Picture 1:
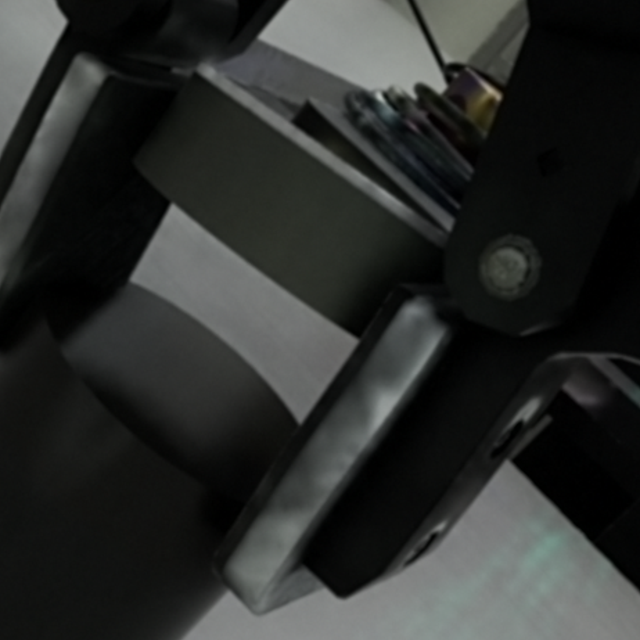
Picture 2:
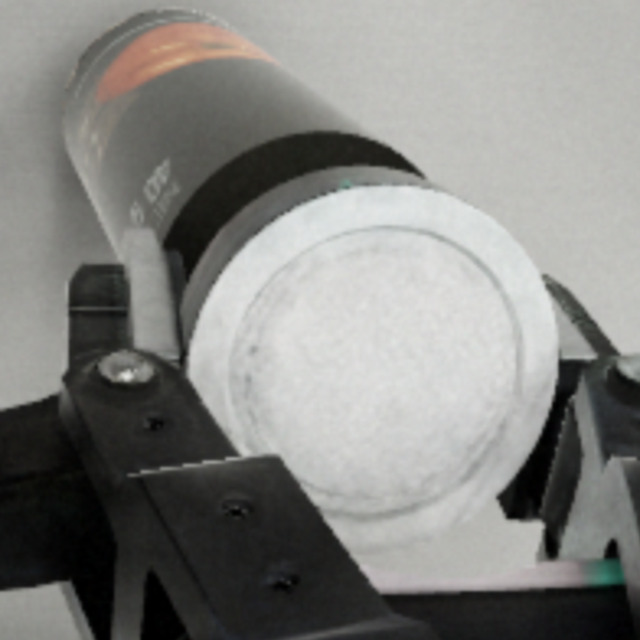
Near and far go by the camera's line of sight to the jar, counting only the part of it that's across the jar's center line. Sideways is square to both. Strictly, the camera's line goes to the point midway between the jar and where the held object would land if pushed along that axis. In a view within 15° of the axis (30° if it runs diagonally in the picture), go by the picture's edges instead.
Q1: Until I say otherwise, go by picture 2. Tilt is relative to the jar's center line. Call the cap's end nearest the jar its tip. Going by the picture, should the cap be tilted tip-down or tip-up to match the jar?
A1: tip-up
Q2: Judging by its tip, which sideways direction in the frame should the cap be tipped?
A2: Left
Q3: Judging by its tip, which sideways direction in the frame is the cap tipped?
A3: Right
